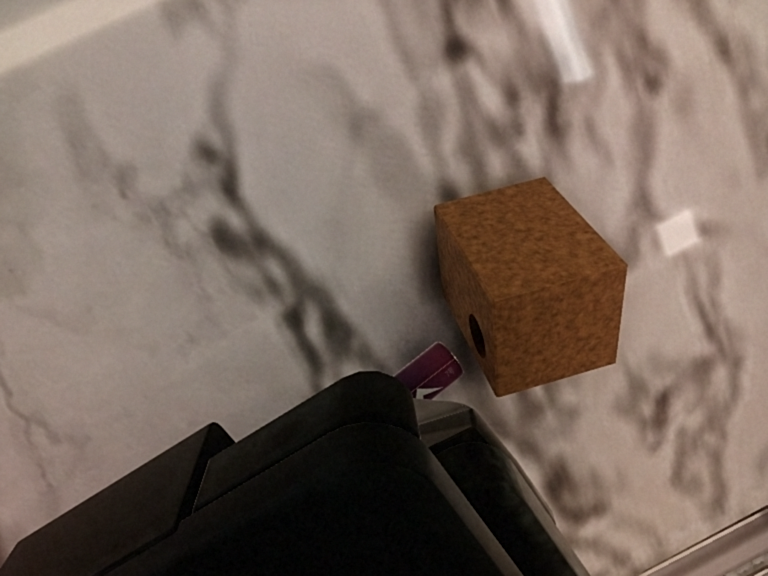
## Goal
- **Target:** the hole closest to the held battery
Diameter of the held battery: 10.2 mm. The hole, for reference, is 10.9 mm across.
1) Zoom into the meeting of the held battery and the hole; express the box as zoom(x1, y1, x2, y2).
zoom(380, 290, 510, 420)
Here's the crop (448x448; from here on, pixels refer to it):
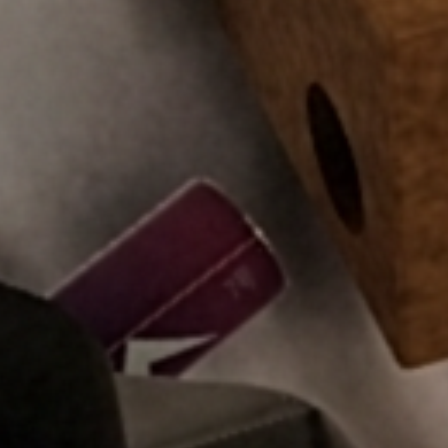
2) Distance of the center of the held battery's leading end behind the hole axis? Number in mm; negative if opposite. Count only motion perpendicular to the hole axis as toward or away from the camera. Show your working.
Leading end at (248, 228), hole at (334, 159)
Gap along the axis ≈ 5.5 mm
Pushed straight in, it lands at (322, 207)
Its miss has a component of 25.5 px away from the viewer
Scale that way ≈ 3.1 px/mm
Offset = 25.5 / 3.1 = 8.2 mm
Answer: 8.2
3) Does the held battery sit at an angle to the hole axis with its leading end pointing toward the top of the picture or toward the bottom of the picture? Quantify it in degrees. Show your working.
Leading end at (248, 228)
10 mm back along its center line: (138, 316)
If it were straight, that would be at (114, 266)
The difference has a component of 54.2 px toward the bottom of the picture
At about 14.35 px/mm, that's 54.2 / 14.35 = 3.8 mm
Its rear end leans asin(3.8 / 10) = 22° that way, so its leading end points toward the top of the picture
Answer: 22° up
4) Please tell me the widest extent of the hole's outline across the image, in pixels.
162
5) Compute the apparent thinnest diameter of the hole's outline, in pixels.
36
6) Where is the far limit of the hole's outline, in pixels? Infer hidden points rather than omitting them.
(318, 164)
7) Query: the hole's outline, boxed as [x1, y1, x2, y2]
[307, 82, 363, 237]
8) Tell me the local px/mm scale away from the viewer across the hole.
3.3
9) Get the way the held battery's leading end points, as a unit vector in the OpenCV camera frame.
[0.79, -0.60, 0.14]
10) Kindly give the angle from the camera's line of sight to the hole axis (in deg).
77
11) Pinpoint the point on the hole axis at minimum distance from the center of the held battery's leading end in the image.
(257, 181)
